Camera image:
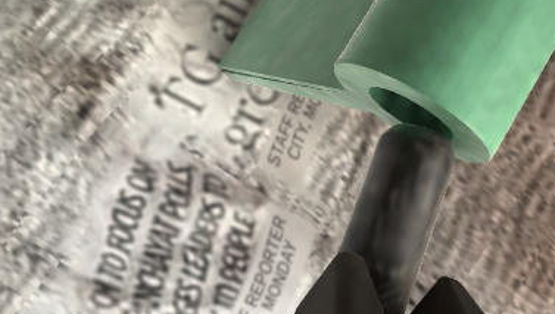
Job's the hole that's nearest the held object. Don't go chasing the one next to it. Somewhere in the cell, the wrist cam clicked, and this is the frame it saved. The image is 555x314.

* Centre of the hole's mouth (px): (411, 114)
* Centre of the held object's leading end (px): (421, 137)
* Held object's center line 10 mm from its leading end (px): (402, 194)
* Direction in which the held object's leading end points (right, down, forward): [0.30, -0.88, 0.36]
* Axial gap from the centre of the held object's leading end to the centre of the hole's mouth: 1.2 mm
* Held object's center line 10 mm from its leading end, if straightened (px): (390, 190)
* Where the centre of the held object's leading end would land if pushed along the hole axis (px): (425, 131)
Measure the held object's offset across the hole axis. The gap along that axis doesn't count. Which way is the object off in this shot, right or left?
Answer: It's off to the right.
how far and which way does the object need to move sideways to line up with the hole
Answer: 3.2 mm left
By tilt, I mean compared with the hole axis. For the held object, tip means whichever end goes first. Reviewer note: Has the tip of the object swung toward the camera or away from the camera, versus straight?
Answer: The tip has swung 8° away from the camera.
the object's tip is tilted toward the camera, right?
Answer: no
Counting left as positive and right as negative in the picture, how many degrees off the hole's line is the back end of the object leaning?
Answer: -11°
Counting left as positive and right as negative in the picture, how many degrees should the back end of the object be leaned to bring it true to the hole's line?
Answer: 11°
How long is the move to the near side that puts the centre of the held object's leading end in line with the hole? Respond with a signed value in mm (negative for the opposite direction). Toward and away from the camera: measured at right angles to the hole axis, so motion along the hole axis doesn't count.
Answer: 4.5
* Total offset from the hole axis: 5.5 mm
